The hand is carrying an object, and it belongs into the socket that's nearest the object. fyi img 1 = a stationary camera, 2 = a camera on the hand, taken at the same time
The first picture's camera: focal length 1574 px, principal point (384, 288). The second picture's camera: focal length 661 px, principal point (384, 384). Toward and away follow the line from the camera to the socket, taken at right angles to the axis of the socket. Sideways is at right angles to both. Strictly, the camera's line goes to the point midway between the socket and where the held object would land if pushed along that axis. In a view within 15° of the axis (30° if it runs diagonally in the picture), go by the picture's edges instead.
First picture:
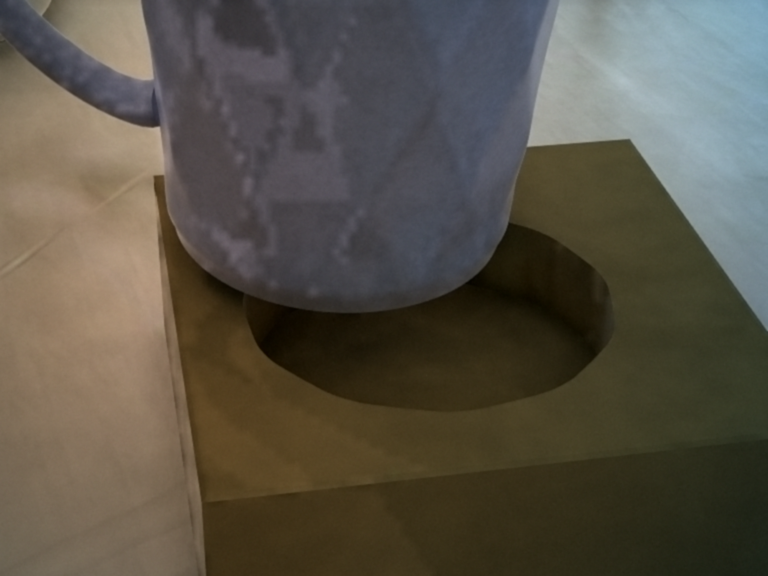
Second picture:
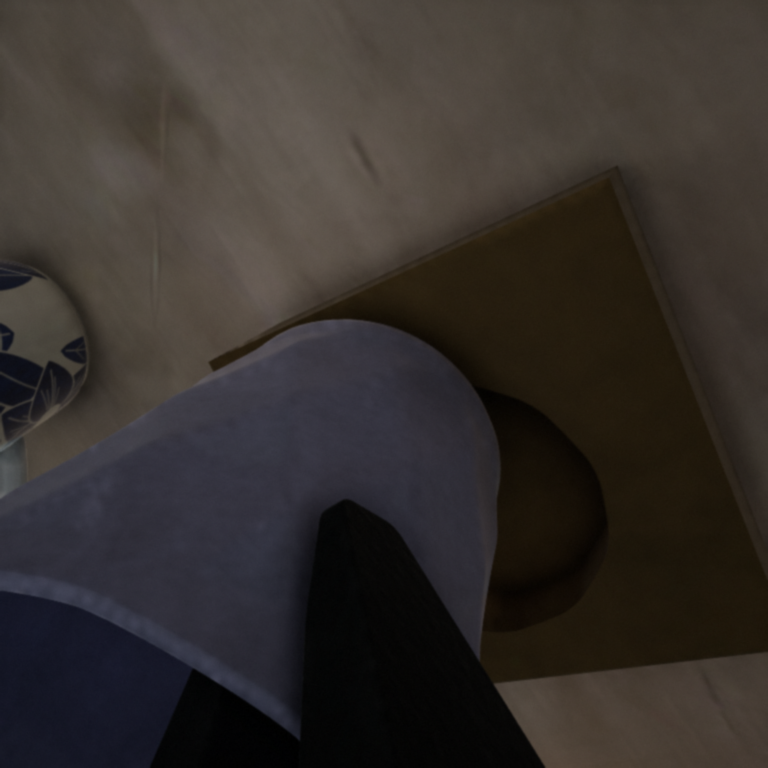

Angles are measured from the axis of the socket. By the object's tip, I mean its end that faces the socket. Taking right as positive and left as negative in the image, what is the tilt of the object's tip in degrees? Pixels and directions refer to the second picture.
-5°
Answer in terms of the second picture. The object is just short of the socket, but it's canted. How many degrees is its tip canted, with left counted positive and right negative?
+5°
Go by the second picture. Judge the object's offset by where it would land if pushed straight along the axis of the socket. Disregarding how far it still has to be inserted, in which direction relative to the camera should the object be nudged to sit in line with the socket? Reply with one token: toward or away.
away
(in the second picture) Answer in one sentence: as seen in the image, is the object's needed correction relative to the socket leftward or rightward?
Its needed correction is rightward.
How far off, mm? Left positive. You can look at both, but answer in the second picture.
30.2 mm
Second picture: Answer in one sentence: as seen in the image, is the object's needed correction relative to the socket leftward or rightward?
Its needed correction is rightward.
